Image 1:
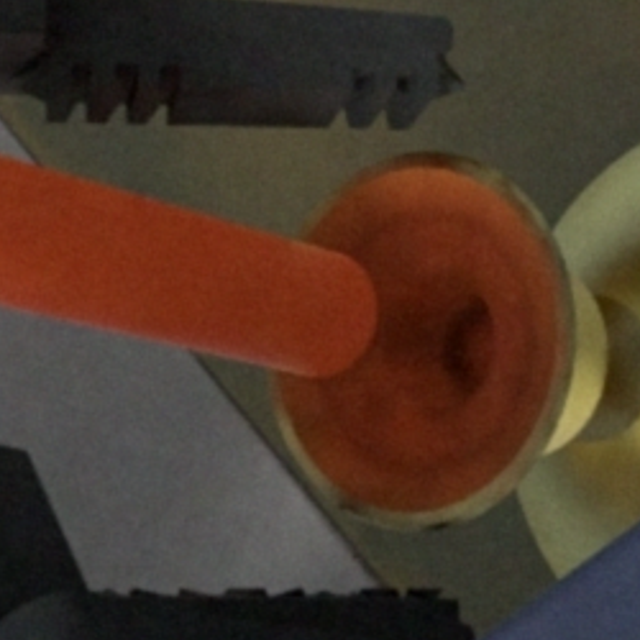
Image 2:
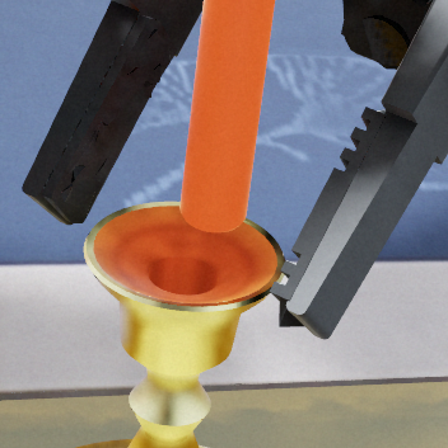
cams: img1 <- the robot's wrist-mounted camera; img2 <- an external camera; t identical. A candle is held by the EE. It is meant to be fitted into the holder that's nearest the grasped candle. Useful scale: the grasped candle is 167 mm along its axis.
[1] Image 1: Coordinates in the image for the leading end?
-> (329, 315)
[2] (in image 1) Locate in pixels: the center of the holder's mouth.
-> (409, 337)
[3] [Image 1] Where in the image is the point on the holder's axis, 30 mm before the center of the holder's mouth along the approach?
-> (203, 302)
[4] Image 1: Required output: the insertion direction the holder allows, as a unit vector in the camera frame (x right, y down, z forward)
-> [0.65, 0.23, 0.73]
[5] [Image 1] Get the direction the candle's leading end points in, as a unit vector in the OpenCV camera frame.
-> [0.61, 0.27, 0.74]
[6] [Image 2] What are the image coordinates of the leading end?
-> (212, 215)
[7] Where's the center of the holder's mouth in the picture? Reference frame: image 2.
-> (186, 251)
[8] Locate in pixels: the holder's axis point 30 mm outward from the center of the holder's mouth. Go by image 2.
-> (202, 100)
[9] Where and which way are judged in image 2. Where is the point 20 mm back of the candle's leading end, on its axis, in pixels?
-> (224, 118)
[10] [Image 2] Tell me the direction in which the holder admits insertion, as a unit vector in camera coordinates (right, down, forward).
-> [-0.17, 0.83, 0.53]
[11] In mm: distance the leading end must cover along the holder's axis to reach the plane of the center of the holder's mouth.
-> 6.2 mm
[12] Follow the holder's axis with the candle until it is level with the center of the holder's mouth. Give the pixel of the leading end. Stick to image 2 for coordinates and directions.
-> (209, 245)
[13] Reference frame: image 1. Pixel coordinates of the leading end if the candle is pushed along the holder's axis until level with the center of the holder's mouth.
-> (369, 322)
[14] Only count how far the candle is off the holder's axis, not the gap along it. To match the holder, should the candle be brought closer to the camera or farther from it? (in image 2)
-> Closer
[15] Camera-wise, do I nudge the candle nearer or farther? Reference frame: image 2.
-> nearer
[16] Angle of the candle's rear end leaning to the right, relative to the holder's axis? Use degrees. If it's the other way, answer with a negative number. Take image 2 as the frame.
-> 0
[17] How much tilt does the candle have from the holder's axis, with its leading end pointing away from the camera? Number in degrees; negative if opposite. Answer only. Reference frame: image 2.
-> 3
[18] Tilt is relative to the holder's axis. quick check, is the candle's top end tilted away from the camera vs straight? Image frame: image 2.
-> no
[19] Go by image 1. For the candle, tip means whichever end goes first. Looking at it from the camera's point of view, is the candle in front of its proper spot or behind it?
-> behind
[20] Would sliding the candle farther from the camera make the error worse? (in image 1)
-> Yes
